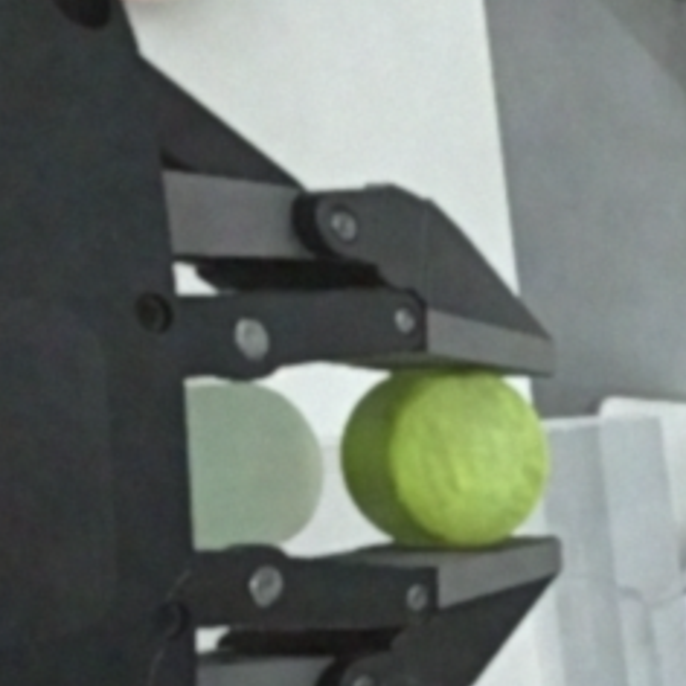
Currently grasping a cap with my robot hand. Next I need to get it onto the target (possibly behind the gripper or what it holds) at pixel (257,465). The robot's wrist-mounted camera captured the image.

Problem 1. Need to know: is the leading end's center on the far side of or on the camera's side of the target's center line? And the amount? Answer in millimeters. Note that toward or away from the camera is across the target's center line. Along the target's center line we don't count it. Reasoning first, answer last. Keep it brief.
Leading end at (433, 458), target at (257, 465)
Gap along the axis ≈ 18.2 mm
Pushed straight on, it lands at (335, 466)
Its miss has a component of 76.6 px away from the camera
Scale that way ≈ 4.96 px/mm
Offset = 76.6 / 4.96 = 15.4 mm
Answer: Far side, 15.4 mm
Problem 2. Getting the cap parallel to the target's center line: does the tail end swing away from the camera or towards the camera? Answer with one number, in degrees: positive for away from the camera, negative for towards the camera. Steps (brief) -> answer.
If it were straight, the cap would be seen about 55° from end-on
It's seen about 33° from end-on
Its tail end leans 55 - 33 = 22° towards the camera, so its leading end points away from the camera
Answer: +22
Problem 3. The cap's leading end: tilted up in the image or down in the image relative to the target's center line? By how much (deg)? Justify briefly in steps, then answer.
Leading end at (433, 458)
10 mm back along its center line: (471, 457)
If it were straight, that would be at (489, 454)
The difference has a component of 2.1 px down in the image
At about 5.98 px/mm, that's 2.1 / 5.98 = 0.4 mm
Its tail end leans asin(0.4 / 10) = 2° that way, so its leading end points up in the image
Answer: Up, 2°
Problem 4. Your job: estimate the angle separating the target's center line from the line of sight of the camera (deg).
47°
